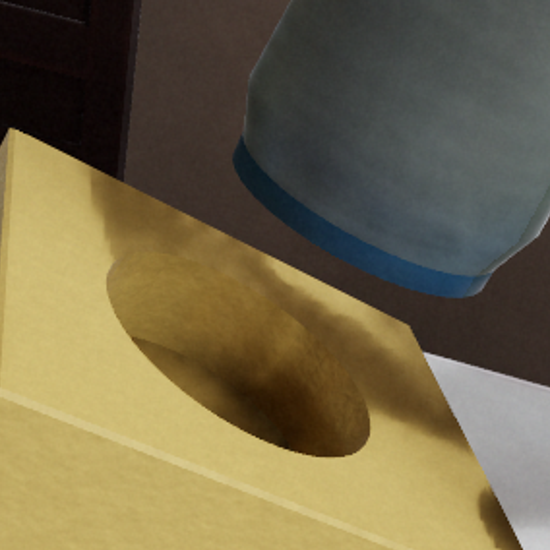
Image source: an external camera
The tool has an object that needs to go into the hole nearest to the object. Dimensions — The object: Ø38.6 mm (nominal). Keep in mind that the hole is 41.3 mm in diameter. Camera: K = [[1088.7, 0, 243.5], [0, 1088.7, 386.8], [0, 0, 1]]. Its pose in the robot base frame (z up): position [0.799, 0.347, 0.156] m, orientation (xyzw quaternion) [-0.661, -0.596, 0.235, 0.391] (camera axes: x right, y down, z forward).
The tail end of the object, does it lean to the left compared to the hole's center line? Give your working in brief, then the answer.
Leading end at (360, 214)
20 mm back along its center line: (443, 64)
If it were straight, that would be at (461, 74)
The difference has a component of 19.5 px to the left
At about 8.79 px/mm, that's 19.5 / 8.79 = 2.2 mm
Its tail end leans asin(2.2 / 20) = 6° that way, so its leading end points to the right
So: yes

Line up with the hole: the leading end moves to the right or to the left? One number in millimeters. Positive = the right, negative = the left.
-2.4

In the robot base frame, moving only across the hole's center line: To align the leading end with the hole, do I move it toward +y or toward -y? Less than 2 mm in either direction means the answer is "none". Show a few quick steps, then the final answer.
Move to the right ≈ -2.4 mm, along [0.49, 0.80, -0.34]
Move away from the viewer ≈ 2.8 mm, along [-0.87, 0.44, -0.21]
y: -2.4 × 0.8 + 2.8 × 0.44 = -0.7 mm
So: none

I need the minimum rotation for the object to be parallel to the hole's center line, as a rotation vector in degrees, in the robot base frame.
[-7, 0, 0]

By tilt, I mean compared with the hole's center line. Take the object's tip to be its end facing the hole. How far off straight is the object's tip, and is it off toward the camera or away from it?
3°, away from the camera

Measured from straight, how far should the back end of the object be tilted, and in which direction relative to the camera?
3°, away from the camera

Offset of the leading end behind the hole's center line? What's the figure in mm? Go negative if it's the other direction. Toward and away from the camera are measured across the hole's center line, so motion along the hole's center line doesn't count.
-2.8

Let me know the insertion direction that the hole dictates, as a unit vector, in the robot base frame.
[0.02, -0.40, -0.92]

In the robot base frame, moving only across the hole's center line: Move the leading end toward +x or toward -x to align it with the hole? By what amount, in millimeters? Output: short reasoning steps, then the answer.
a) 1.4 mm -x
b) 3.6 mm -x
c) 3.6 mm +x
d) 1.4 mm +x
Move to the right ≈ -2.4 mm, along [0.49, 0.80, -0.34]
Move away from the viewer ≈ 2.8 mm, along [-0.87, 0.44, -0.21]
x: -2.4 × 0.49 + 2.8 × -0.87 = -3.6 mm
So: b

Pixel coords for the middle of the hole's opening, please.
(243, 348)

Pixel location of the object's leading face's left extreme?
(238, 146)

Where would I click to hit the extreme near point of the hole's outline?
(201, 405)

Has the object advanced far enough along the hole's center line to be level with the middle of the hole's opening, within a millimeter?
no

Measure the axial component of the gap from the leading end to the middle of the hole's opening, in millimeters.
24.8 mm

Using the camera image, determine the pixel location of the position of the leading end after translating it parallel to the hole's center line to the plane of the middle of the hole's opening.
(253, 365)
